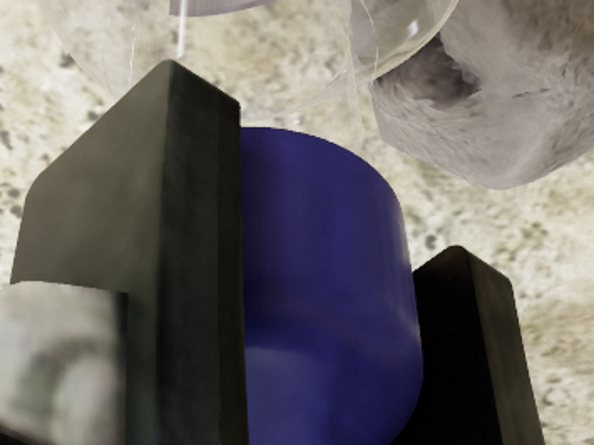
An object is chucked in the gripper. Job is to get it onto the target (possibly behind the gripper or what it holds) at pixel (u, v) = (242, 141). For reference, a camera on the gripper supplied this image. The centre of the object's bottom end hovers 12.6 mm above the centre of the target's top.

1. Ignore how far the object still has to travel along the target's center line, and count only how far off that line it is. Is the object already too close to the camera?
No
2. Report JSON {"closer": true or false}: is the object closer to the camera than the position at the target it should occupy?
{"closer": false}
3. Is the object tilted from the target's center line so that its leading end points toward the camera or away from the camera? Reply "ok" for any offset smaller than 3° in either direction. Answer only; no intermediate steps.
toward
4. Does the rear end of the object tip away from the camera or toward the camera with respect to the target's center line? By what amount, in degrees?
away, 5°
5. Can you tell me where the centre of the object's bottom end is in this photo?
(244, 239)
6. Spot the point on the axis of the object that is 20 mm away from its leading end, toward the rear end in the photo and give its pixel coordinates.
(248, 422)
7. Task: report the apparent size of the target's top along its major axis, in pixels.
242 px
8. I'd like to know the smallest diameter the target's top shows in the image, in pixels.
185 px
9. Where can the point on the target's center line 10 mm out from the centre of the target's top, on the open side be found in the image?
(243, 206)
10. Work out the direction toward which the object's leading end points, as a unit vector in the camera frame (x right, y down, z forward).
[-0.05, -0.63, 0.77]
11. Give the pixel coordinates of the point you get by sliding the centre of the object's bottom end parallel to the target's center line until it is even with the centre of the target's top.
(243, 154)
